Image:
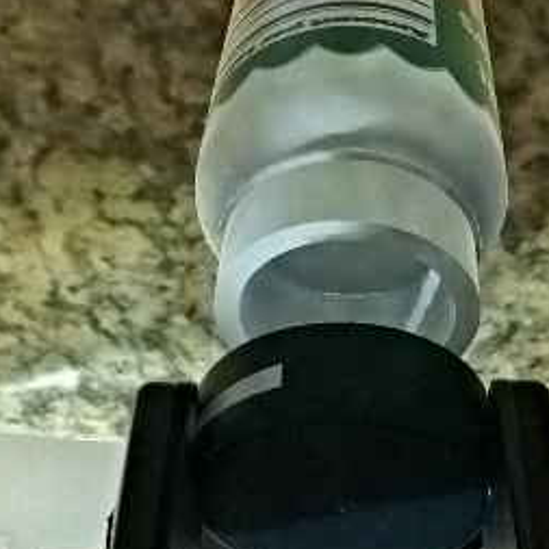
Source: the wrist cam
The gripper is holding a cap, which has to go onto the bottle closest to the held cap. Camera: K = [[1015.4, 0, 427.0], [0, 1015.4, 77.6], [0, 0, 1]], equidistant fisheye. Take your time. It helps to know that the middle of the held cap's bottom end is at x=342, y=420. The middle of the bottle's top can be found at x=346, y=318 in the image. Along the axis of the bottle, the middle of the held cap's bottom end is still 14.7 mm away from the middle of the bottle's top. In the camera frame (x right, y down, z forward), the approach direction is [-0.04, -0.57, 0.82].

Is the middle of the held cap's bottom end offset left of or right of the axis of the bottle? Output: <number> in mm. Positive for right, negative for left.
-0.4
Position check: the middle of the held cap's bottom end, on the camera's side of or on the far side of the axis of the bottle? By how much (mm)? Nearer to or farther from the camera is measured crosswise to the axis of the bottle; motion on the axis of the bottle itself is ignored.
4.6 mm to the far side
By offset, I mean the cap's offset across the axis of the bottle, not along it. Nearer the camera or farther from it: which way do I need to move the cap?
Nearer the camera.
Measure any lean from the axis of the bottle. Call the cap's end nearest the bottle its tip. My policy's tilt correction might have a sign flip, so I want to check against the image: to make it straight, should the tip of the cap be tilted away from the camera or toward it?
The tip should be tilted toward the camera.
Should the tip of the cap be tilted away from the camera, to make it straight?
No
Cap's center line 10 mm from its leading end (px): x=342, y=480
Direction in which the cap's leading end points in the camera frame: [-0.06, -0.54, 0.84]
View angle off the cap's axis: 52°
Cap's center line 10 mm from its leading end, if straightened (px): x=341, y=481
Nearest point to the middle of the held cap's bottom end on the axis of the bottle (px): x=345, y=400
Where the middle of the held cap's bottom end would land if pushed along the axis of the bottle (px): x=343, y=339
